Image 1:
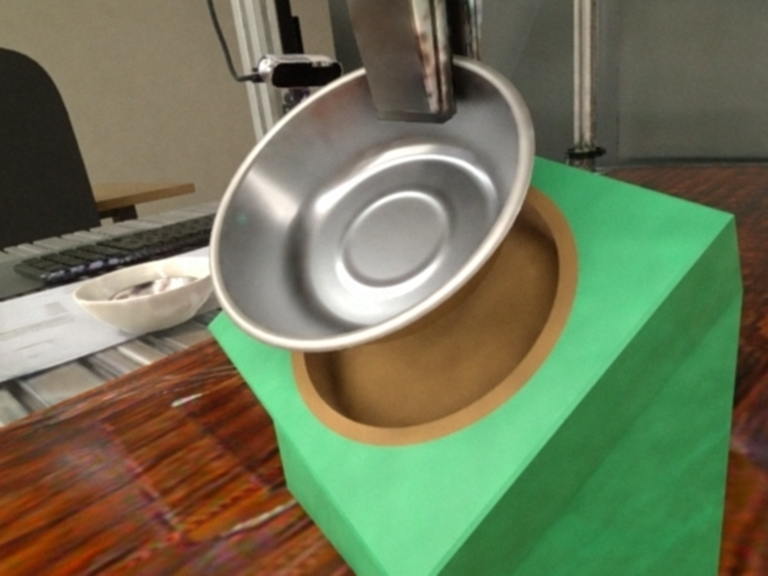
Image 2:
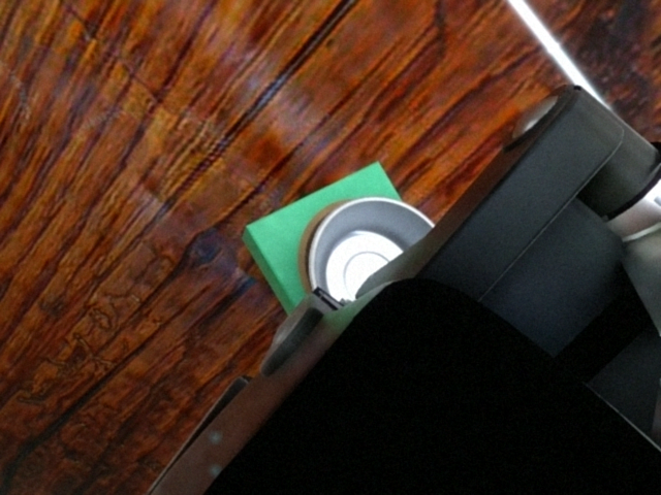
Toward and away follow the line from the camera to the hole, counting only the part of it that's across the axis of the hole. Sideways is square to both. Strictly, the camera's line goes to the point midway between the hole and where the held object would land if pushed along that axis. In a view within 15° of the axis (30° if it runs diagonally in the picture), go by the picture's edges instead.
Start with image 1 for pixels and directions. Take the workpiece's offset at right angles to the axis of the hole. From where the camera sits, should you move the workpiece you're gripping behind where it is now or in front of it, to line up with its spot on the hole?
In front

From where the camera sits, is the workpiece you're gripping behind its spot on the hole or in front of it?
Behind

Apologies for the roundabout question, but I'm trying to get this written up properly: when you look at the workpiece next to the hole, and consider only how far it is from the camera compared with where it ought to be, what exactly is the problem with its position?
It's too far from the camera

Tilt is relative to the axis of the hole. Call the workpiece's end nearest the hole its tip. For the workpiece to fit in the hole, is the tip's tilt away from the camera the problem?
Yes

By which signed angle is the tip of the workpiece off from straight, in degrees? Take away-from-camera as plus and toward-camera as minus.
+7.4°

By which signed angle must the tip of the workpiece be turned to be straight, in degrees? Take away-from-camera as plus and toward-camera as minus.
-7.4°
